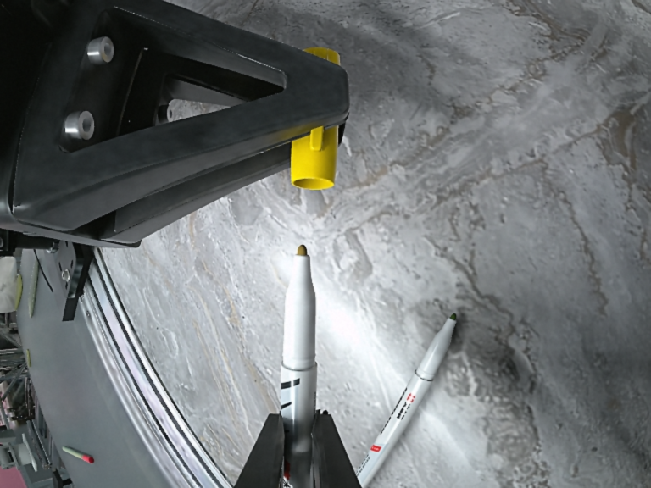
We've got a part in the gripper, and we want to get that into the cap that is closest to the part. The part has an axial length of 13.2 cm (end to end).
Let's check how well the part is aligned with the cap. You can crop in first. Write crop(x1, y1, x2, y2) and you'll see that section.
crop(180, 110, 440, 370)
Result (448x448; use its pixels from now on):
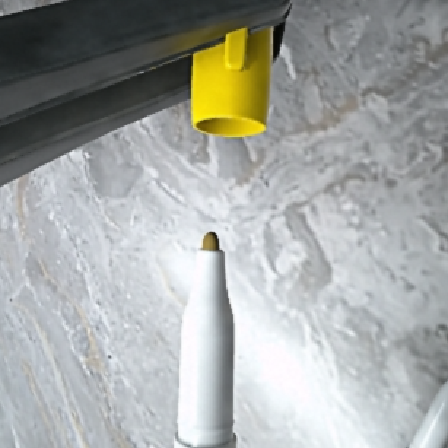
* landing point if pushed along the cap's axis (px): (215, 132)
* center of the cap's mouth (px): (229, 127)
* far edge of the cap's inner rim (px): (228, 135)
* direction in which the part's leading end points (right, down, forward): [0.04, -1.00, -0.06]
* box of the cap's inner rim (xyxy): [196, 117, 261, 135]
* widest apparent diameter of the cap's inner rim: 65 px
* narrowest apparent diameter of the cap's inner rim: 18 px
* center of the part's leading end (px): (211, 231)
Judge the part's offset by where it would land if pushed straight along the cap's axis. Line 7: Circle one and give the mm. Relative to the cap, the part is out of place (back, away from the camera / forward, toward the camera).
Back, away from the camera, 3 mm
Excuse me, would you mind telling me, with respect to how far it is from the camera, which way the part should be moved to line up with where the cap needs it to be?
Nearer the camera
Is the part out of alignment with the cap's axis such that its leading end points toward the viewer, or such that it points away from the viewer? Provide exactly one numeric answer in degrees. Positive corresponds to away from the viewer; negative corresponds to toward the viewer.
-9
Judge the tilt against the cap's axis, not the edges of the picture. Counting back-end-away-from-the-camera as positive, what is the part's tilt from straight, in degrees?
9 degrees
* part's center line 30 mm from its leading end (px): (205, 422)
